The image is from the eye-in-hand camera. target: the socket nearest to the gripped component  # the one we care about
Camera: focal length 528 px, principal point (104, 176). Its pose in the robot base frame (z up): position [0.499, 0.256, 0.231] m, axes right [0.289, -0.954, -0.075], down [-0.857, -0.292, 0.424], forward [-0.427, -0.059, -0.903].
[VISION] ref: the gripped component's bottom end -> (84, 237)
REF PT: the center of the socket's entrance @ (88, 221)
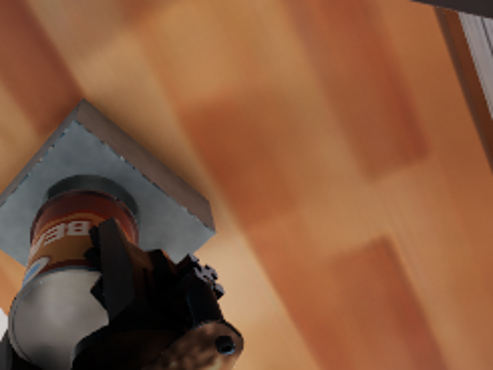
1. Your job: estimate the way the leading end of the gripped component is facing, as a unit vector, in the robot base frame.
[-0.04, 0.07, -1.00]

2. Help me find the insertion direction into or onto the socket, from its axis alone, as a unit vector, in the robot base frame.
[0.00, 0.00, -1.00]

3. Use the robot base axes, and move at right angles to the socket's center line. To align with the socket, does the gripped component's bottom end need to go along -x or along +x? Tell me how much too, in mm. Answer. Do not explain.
0 mm

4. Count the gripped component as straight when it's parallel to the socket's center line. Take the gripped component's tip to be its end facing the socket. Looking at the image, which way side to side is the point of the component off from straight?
Left

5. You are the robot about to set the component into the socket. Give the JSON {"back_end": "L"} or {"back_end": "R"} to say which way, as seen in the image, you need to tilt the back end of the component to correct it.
{"back_end": "L"}

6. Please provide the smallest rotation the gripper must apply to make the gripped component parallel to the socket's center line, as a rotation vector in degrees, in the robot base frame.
[-4, -3, 0]

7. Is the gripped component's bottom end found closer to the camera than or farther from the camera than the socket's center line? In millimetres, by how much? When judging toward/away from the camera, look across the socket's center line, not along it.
0 mm

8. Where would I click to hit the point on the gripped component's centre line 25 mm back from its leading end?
(82, 271)

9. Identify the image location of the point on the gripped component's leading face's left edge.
(31, 228)

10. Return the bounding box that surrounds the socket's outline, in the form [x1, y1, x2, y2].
[37, 174, 140, 264]

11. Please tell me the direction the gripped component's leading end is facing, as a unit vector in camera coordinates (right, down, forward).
[0.00, -0.40, 0.91]

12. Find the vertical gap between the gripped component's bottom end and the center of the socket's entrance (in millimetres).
13

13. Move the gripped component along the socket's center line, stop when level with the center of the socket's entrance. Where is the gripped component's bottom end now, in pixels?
(87, 221)
